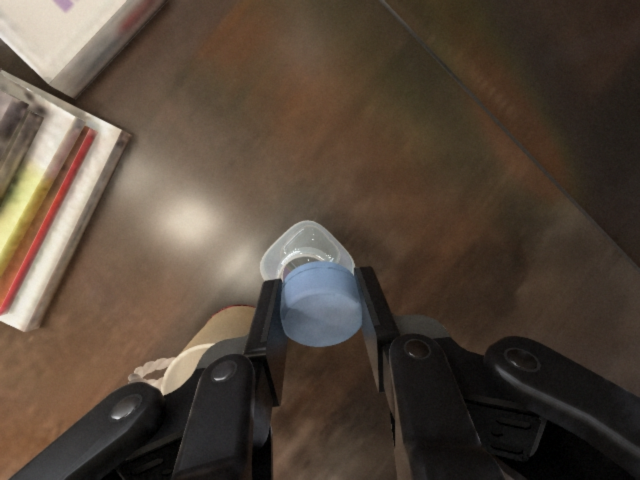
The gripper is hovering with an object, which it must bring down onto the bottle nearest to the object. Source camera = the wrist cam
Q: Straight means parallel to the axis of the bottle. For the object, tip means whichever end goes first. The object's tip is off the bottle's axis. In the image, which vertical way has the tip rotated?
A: Up

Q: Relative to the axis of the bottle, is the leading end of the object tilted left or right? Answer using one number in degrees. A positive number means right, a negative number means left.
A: -2.7
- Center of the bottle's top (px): [305, 283]
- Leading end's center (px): [319, 290]
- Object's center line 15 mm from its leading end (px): [322, 320]
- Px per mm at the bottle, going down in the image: 2.1
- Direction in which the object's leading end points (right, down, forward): [-0.07, -0.54, 0.84]

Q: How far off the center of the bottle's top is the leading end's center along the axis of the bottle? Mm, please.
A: Hard to tell when looking along the axis: probably 9 to 22 mm. A side view would help.
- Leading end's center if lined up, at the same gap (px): [304, 291]
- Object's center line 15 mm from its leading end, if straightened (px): [320, 300]
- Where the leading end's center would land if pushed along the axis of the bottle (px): [318, 283]
